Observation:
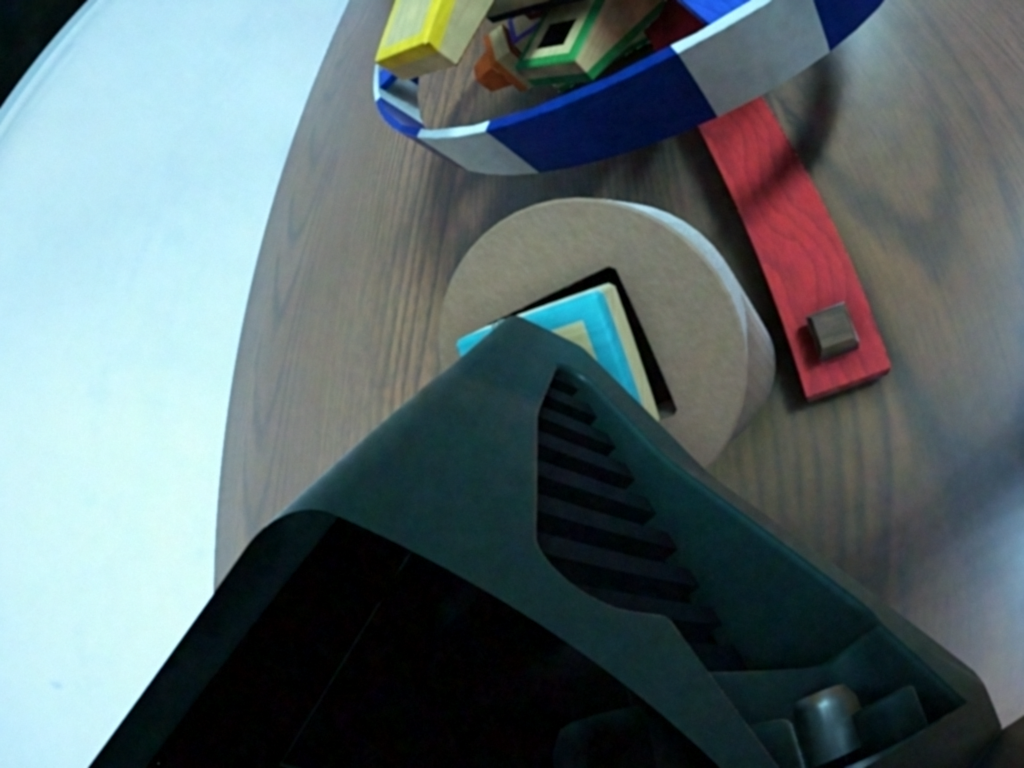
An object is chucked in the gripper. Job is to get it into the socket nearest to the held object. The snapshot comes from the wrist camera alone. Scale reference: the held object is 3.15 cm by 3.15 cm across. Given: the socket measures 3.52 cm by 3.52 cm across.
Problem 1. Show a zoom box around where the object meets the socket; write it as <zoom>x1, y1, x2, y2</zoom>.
<zoom>430, 230, 770, 570</zoom>
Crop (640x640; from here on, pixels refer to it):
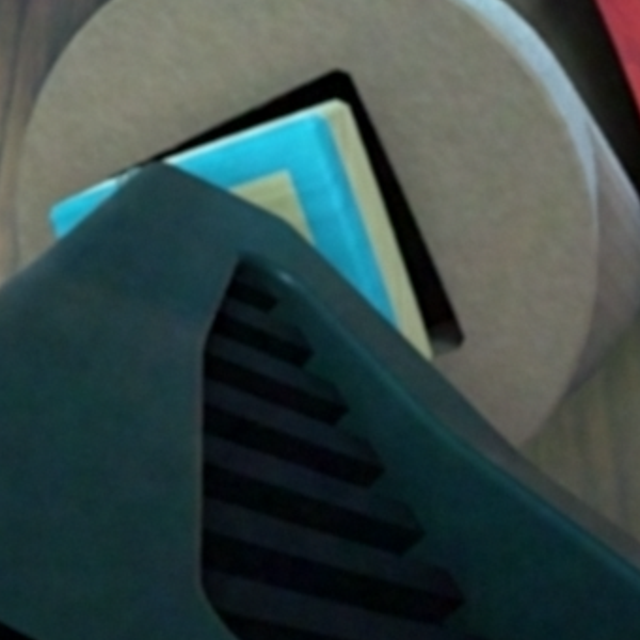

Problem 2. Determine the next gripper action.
Twist the object 5 degrees anticlockwise, as seen from its tail end. Then slide it straight in.
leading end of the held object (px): [267, 266]
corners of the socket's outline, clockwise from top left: [100, 181], [345, 63], [468, 346], [217, 425]
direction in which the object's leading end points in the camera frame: [0.40, -0.31, 0.86]
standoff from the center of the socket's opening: 3.6 mm
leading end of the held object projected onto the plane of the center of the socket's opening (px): [277, 258]
